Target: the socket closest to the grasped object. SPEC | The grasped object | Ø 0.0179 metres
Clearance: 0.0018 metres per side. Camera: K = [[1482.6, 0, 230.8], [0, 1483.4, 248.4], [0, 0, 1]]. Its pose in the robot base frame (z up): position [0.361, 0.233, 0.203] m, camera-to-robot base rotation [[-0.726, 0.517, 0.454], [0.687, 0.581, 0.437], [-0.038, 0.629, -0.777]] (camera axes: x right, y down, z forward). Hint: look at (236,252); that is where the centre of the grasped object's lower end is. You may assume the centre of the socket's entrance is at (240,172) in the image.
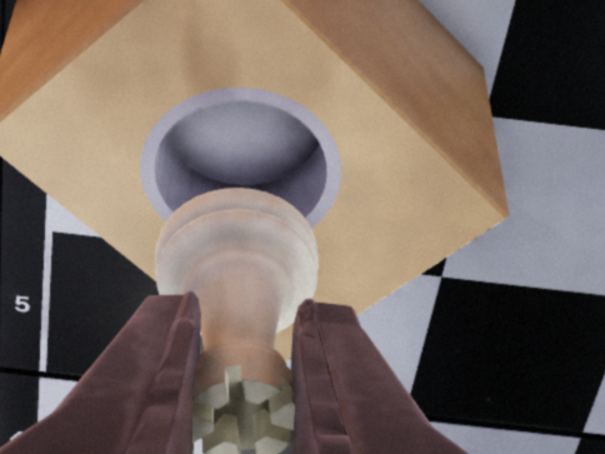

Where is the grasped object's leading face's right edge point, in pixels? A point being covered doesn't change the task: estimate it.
(316,254)

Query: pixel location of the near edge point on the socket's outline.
(244,100)

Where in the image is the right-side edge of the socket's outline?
(326,177)

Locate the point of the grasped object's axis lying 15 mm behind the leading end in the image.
(239,340)

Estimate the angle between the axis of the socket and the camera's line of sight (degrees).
36.1°

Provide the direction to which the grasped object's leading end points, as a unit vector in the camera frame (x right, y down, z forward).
[-0.02, -0.60, 0.80]

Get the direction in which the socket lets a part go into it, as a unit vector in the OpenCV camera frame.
[0.04, -0.63, 0.78]

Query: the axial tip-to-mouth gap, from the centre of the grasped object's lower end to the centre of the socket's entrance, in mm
21.5 mm

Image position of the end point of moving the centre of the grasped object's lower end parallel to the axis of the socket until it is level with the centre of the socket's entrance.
(242,141)

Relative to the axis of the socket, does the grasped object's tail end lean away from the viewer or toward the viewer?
Toward

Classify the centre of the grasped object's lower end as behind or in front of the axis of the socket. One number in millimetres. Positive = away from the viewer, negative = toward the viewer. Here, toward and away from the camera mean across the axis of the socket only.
-4.7

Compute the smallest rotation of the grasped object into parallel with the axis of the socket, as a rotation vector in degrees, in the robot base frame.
[0, 4, 0]

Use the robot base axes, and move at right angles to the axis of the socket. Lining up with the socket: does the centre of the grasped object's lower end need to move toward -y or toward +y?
+y

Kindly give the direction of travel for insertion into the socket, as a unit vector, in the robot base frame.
[0.00, 0.00, -1.00]

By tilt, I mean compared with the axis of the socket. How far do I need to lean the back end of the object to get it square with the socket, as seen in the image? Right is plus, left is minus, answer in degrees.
-3.0°

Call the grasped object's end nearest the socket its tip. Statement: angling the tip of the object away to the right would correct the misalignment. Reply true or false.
true
